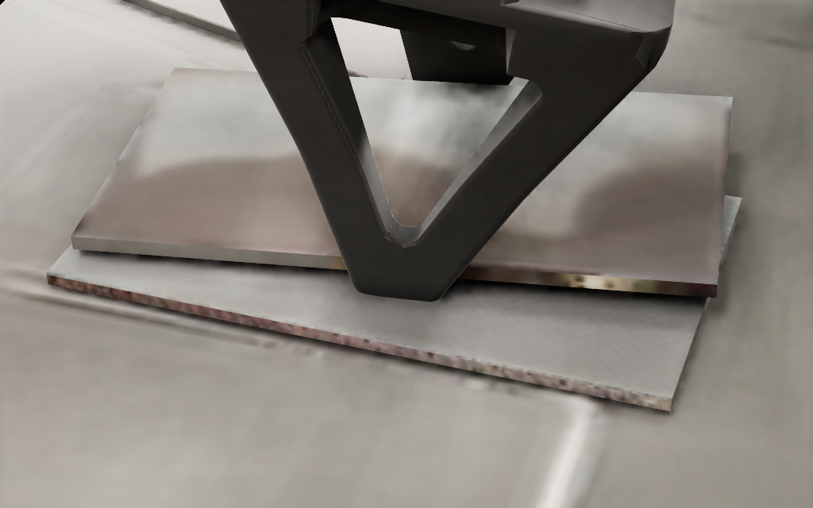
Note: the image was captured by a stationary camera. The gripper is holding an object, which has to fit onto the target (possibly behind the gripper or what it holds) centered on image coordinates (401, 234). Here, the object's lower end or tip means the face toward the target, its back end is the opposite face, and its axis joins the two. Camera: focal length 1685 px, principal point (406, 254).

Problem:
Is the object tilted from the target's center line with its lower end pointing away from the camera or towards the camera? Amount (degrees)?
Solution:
0 degrees

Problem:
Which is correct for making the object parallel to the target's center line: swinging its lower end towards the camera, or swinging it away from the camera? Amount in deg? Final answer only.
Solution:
0 degrees

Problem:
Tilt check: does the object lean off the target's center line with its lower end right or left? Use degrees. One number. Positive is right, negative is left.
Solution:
1

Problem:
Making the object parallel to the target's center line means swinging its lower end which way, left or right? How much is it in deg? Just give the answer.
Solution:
Left, 1 degree

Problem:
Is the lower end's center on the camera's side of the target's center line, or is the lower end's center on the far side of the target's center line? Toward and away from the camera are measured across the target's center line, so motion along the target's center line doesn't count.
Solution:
Far side

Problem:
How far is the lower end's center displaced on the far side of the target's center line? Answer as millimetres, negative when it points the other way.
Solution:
15

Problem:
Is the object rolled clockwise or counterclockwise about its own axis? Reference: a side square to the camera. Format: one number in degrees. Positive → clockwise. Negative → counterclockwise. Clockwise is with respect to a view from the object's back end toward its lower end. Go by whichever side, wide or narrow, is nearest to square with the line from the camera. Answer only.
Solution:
12

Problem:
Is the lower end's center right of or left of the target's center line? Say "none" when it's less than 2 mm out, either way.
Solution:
Right

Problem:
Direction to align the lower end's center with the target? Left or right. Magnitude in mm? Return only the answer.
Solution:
Left, 3 mm

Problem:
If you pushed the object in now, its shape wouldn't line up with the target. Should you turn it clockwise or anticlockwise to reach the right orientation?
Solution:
Turn it clockwise.

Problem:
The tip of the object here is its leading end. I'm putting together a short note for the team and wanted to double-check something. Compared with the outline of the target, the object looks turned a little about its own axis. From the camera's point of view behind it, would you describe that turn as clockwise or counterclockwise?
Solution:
Counterclockwise

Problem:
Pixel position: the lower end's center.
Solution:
(417, 175)

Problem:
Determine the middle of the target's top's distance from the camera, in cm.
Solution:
30.9 cm

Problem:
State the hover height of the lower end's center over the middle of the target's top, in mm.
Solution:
3 mm

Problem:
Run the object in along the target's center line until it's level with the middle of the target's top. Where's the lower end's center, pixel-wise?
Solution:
(418, 187)

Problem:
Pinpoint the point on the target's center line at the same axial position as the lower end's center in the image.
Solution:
(400, 223)
